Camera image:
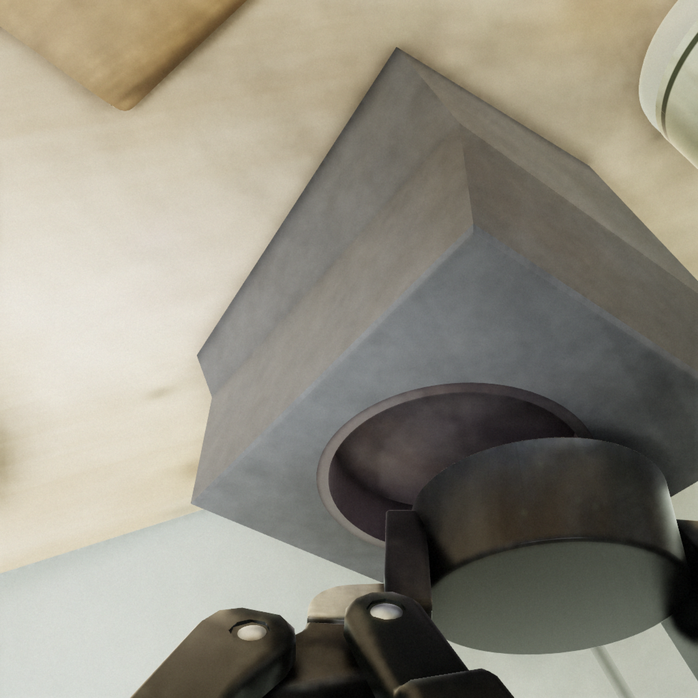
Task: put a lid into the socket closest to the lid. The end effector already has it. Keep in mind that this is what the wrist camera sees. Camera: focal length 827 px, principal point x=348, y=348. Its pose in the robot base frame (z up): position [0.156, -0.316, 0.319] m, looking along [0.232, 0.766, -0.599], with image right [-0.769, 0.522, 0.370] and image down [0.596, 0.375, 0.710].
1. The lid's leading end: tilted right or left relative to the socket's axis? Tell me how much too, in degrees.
Left, 1°

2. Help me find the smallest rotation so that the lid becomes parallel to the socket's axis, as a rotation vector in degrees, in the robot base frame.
[5, -1, -2]

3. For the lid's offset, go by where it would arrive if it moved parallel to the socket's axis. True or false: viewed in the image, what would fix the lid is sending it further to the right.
False

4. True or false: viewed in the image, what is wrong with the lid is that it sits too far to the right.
True

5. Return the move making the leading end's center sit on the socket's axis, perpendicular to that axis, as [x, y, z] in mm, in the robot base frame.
[11.3, -8.8, -6.3]

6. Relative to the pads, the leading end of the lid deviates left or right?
Left

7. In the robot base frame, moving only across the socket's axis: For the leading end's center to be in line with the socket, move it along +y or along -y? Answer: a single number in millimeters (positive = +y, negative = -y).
-8.8

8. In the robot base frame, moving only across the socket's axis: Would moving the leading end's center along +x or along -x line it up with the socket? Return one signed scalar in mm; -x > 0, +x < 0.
-11.3

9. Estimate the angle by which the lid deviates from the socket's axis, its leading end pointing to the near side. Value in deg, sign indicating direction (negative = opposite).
5

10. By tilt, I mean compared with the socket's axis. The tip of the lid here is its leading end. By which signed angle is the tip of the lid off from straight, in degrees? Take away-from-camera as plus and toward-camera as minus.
-5°

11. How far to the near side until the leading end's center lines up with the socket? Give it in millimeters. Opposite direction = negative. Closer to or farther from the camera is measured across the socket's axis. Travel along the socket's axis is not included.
4.0

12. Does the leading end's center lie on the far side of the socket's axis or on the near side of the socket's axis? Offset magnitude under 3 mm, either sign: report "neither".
Far side

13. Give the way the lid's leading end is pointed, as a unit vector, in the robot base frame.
[-0.29, 0.23, -0.93]
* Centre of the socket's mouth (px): x=455, y=480
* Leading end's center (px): x=536, y=509
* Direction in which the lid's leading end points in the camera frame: [0.00, -0.75, 0.66]
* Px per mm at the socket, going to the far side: 3.0
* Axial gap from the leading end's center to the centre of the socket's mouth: 5.8 mm
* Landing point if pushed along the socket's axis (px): x=532, y=485
